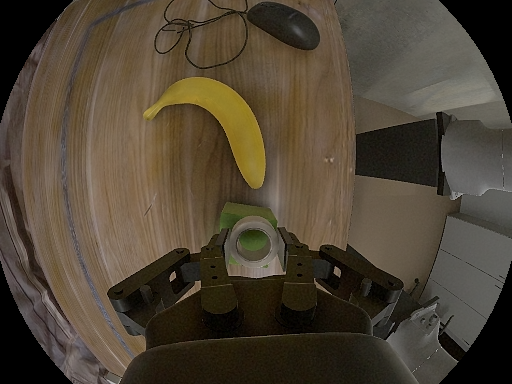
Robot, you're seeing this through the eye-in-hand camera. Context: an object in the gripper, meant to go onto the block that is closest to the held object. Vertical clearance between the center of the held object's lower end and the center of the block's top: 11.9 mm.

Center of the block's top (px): (245, 242)
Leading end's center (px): (253, 237)
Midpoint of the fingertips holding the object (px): (253, 241)
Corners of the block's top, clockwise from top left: (220, 212), (278, 220), (268, 268), (215, 262)
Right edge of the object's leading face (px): (275, 235)
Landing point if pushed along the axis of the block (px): (252, 232)
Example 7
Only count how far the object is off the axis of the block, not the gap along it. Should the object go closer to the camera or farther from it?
Farther
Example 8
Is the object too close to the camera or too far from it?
Too close
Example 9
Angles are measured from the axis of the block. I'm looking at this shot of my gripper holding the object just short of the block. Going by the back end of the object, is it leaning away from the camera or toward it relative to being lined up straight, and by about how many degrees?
Toward the camera, 6°
